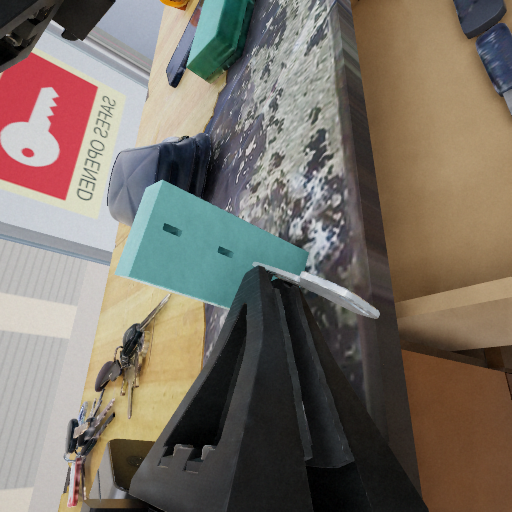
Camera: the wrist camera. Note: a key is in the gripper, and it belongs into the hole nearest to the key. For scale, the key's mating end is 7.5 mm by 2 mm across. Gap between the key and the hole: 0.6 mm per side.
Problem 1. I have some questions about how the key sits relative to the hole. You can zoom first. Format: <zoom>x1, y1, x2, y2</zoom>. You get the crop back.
<zoom>200, 210, 310, 320</zoom>
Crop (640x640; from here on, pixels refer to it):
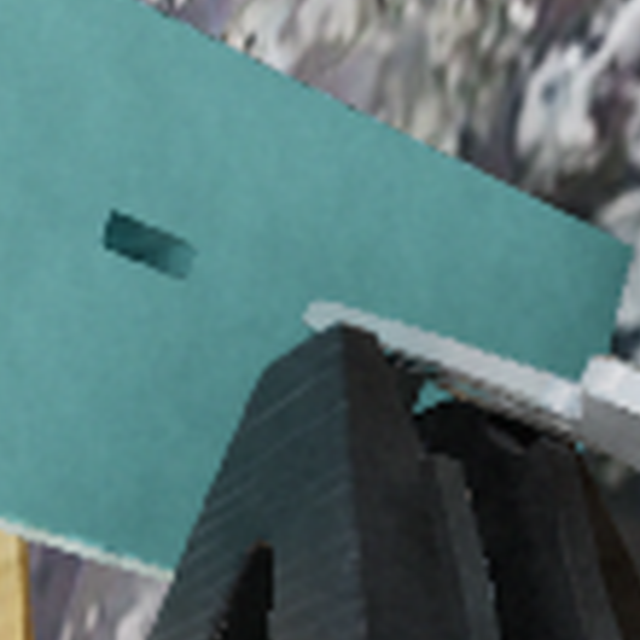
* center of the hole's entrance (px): (149, 246)
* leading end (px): (317, 319)
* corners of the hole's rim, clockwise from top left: (111, 209), (197, 245), (186, 282), (99, 246)
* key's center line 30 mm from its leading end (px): (559, 409)
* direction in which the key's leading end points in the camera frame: [-0.48, -0.15, 0.86]
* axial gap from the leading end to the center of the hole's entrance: 24.4 mm
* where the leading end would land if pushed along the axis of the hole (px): (144, 315)
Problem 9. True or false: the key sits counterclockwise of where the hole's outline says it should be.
False.
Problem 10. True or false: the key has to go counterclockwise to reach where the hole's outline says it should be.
True.
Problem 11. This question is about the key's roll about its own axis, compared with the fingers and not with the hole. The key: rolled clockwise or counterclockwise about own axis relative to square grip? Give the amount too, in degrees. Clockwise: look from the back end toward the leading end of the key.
clockwise, 11.4°
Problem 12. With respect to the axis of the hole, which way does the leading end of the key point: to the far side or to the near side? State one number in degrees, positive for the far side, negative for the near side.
+6.4
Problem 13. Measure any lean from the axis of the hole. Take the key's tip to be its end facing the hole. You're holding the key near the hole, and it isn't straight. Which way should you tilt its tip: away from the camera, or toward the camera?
toward
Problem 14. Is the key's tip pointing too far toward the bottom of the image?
No
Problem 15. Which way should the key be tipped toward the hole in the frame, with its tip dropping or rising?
dropping
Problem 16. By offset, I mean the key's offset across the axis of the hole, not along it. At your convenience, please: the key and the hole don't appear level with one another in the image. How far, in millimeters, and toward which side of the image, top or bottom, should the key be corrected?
Toward the top, 5.7 mm
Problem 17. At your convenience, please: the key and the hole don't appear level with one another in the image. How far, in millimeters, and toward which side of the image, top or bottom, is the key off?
Toward the bottom, 5.7 mm
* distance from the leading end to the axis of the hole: 5.7 mm
